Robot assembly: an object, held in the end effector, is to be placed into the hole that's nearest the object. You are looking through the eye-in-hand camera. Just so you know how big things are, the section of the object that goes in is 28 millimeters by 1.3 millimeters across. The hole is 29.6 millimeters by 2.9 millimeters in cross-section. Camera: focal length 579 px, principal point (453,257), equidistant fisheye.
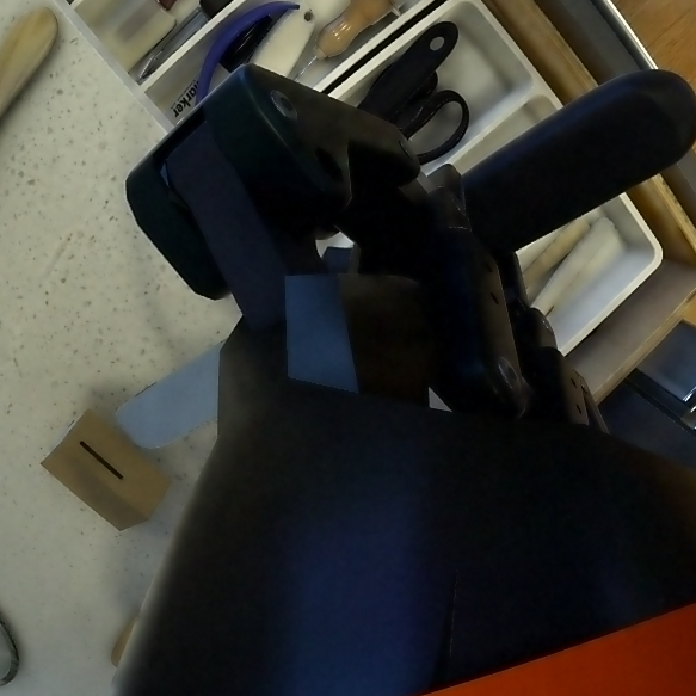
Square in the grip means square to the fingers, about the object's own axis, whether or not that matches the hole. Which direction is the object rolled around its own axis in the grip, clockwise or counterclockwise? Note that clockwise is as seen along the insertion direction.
Clockwise

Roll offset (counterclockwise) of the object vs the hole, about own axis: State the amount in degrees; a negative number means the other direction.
-4

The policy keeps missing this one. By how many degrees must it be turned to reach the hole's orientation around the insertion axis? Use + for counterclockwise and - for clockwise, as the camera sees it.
4°

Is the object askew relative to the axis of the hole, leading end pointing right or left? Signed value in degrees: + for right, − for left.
-6

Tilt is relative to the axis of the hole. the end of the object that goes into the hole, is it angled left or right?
left

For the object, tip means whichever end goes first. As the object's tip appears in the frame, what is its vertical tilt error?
Tip tilted down

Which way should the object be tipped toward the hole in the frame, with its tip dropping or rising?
rising

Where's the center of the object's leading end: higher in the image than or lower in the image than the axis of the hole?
Higher

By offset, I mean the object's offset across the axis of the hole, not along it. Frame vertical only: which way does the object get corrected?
Toward the bottom

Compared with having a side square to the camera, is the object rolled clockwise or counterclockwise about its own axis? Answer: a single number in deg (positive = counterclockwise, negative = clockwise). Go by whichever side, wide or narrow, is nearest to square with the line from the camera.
+14

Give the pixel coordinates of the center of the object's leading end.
(127,435)

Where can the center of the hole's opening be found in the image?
(101,460)

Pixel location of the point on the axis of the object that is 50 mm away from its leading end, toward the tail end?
(178,402)

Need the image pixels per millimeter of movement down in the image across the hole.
1.8

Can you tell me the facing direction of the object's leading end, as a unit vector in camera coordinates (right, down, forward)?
[-0.81, 0.48, 0.34]

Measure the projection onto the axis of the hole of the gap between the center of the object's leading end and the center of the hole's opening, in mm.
22 mm

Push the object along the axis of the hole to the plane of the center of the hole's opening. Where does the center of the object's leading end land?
(113,446)

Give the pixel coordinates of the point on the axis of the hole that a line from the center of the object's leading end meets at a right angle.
(114,450)
